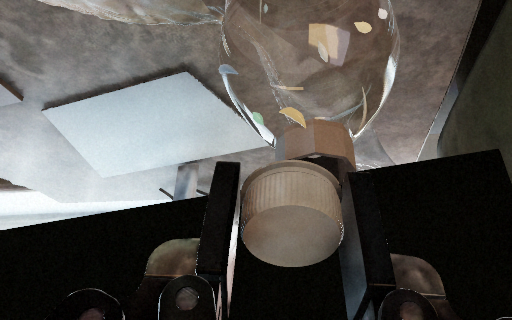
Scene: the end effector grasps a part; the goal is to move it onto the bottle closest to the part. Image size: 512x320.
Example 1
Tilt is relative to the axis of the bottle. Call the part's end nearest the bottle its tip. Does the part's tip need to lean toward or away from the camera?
It needs to lean toward the camera.
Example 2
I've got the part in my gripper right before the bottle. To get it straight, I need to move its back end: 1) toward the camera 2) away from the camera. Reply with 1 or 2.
2
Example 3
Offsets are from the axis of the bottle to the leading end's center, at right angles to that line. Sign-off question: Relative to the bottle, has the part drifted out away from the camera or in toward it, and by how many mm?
Out away from the camera, 1.5 mm
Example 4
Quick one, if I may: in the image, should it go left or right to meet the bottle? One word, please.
right
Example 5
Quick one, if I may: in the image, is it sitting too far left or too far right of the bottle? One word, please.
left
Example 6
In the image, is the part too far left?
Yes
